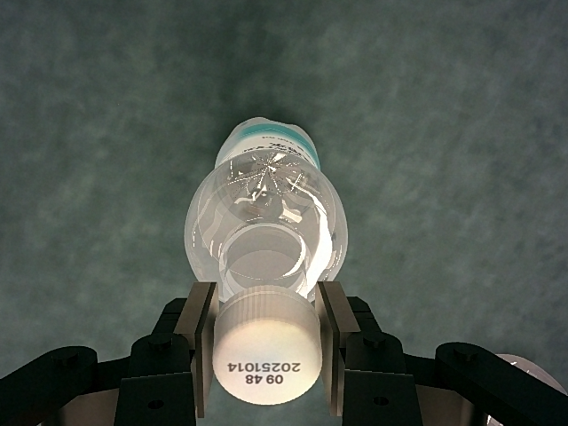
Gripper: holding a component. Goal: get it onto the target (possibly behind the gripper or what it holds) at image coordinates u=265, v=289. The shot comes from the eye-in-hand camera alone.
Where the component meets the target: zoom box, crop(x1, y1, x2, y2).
crop(120, 150, 350, 380)
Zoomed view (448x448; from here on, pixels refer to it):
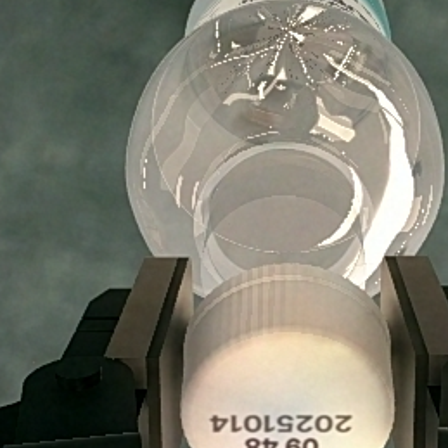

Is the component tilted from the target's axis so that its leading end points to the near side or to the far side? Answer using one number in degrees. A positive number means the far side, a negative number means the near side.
-6

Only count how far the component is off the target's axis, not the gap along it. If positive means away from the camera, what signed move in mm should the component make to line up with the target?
-9.8 mm

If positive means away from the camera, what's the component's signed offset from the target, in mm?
+9.8 mm

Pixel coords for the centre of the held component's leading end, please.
(287,350)

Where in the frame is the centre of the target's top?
(283,272)

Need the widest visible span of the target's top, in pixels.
166 px

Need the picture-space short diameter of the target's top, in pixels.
149 px

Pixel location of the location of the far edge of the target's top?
(282,346)

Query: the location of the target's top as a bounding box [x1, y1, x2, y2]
[200, 195, 366, 345]

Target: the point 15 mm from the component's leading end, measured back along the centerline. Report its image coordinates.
(287,420)

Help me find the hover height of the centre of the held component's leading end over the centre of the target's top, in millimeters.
5.8 mm

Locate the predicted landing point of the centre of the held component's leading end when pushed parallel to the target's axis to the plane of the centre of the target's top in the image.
(288,330)
